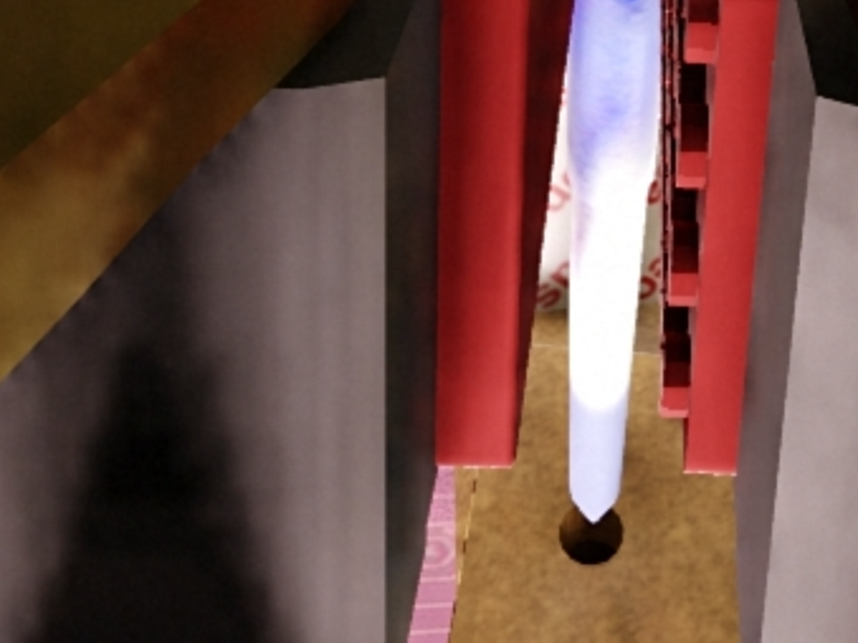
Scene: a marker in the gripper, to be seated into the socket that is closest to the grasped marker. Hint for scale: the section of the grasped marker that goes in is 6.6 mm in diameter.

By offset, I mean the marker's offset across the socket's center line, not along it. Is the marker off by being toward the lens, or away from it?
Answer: Away from the lens, 1.3 mm.
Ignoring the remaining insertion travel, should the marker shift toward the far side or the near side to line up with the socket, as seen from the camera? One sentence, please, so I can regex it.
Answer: It should shift toward the near side.
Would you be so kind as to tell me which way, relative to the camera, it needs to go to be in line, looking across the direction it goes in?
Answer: Toward the camera
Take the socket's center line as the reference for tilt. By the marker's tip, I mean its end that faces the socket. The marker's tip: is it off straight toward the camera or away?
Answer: Away, by 8°.
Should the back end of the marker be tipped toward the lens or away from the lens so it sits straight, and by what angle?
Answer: Away from the lens, 8°
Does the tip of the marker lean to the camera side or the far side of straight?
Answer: It leans to the far side, by 8°.
